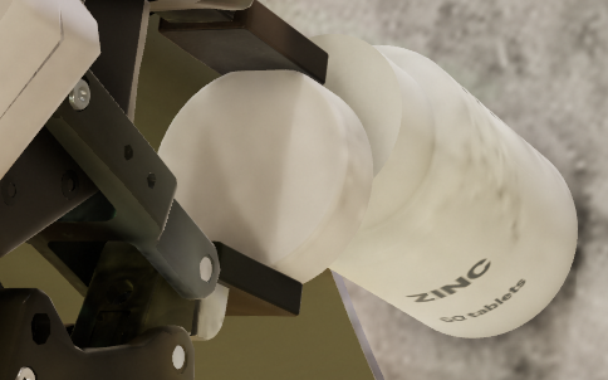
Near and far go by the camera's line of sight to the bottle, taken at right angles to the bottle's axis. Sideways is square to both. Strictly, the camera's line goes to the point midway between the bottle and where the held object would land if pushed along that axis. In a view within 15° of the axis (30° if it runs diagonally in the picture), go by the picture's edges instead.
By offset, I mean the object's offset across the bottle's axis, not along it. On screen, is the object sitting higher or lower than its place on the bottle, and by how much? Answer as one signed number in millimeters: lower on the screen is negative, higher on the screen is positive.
-17 mm
